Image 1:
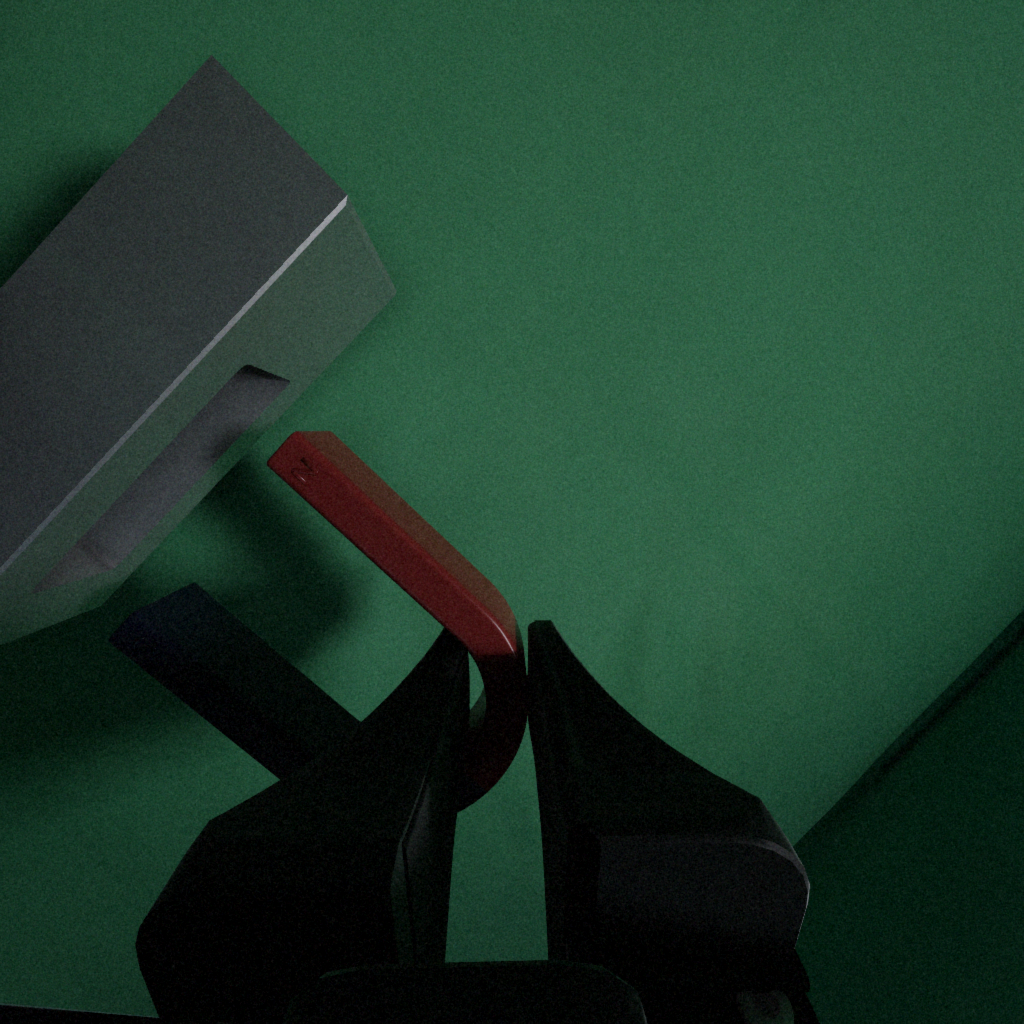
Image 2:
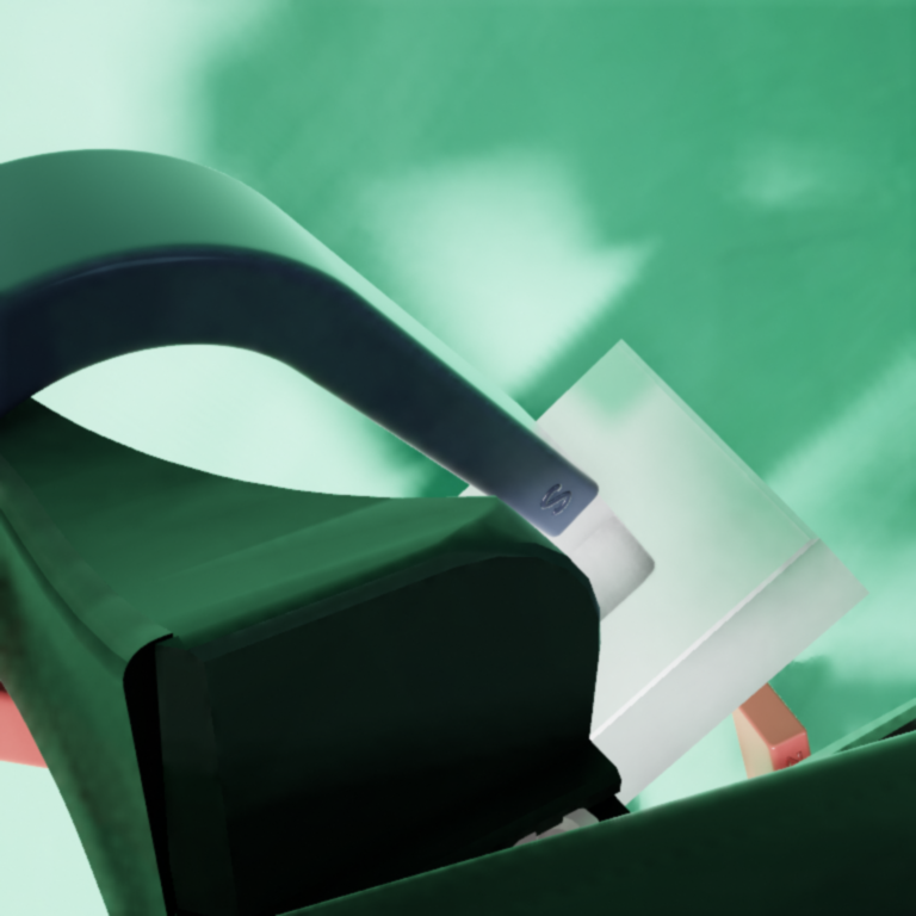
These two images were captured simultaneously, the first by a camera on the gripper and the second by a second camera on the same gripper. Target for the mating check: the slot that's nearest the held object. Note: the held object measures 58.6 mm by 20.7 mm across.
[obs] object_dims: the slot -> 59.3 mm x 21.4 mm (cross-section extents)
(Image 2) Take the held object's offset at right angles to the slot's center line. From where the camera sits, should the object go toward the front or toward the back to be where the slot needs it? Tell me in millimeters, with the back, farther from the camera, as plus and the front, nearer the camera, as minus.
-1.9 mm
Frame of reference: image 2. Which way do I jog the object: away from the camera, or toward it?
toward
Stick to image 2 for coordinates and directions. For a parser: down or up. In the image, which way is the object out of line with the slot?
up
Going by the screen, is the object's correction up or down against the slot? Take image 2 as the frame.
The correction is down on the screen.
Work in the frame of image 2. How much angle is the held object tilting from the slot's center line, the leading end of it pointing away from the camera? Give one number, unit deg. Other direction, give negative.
0
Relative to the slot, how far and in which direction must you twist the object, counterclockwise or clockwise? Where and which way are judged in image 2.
Twist it 4° clockwise.
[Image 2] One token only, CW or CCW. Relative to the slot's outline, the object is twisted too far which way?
CCW
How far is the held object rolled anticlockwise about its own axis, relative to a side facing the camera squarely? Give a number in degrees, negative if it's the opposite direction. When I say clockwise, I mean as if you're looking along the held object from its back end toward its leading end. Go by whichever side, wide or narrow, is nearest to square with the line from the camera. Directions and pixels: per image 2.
-24
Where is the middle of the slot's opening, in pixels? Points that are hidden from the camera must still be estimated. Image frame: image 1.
[172, 478]
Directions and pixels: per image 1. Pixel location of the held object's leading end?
[224, 527]
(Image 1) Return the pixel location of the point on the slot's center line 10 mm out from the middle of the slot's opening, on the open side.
[210, 512]
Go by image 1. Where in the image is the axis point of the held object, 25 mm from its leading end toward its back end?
[312, 605]
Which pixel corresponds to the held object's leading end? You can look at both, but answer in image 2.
[410, 604]
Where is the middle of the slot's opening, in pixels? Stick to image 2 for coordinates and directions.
[461, 655]
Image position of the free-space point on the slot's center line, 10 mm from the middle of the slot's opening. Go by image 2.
[423, 639]
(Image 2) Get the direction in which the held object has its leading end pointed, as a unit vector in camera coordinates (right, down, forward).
[0.52, 0.36, 0.77]
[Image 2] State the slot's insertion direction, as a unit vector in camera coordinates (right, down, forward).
[0.52, 0.35, 0.78]
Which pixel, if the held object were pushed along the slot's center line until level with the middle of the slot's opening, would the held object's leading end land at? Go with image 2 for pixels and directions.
[461, 627]
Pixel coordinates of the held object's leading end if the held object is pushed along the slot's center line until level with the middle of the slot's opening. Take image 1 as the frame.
[175, 485]
